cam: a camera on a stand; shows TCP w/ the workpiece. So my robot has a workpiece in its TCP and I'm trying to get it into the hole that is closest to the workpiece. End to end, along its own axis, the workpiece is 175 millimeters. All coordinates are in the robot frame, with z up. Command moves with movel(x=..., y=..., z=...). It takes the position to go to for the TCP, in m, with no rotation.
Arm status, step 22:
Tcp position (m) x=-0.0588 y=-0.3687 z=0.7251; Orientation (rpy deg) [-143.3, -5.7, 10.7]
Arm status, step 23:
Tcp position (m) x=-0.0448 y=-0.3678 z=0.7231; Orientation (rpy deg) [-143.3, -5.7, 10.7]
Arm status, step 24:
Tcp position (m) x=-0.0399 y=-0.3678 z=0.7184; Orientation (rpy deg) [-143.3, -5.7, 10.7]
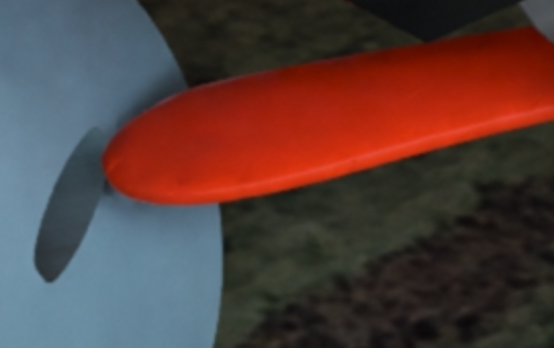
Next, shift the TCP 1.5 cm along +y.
movel(x=-0.0399, y=-0.3528, z=0.7184)

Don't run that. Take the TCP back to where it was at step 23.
movel(x=-0.0448, y=-0.3678, z=0.7231)
